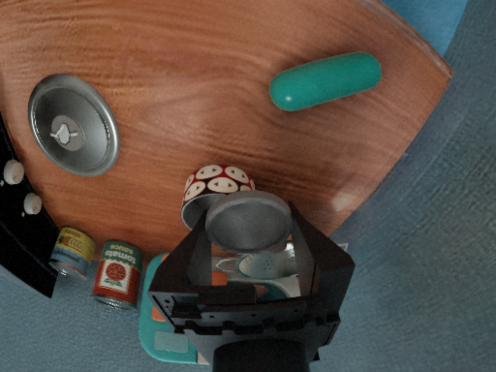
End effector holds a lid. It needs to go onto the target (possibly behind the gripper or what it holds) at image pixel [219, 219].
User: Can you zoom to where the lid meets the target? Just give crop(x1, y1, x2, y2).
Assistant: crop(180, 70, 410, 300)
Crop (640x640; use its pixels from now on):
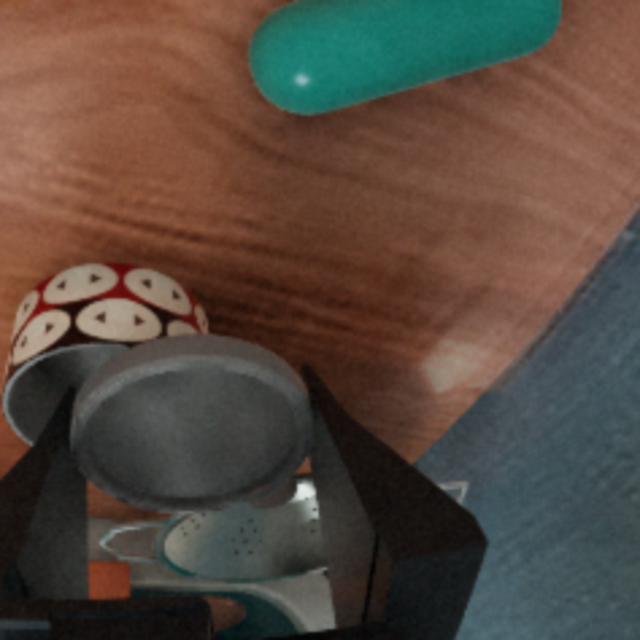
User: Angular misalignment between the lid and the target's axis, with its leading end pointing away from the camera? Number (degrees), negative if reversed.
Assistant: 7.5
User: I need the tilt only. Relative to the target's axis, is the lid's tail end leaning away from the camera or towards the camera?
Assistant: towards
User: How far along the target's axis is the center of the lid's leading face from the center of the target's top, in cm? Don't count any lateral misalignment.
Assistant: 0.59 cm
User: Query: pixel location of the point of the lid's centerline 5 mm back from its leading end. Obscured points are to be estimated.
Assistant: (192, 437)
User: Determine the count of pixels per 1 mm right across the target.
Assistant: 3.4
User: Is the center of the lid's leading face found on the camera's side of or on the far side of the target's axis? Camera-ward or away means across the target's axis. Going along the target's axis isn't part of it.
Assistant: camera's side
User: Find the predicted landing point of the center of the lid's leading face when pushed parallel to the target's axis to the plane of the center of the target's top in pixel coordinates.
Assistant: (190, 406)
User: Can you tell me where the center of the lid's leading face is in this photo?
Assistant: (191, 423)
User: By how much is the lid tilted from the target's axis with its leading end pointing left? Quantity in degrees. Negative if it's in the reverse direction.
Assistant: -0.8
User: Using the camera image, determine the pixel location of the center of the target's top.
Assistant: (108, 414)
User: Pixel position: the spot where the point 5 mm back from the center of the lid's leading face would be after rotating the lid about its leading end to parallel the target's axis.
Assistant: (193, 438)
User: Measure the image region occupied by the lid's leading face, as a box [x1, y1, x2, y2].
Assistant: [72, 332, 308, 491]
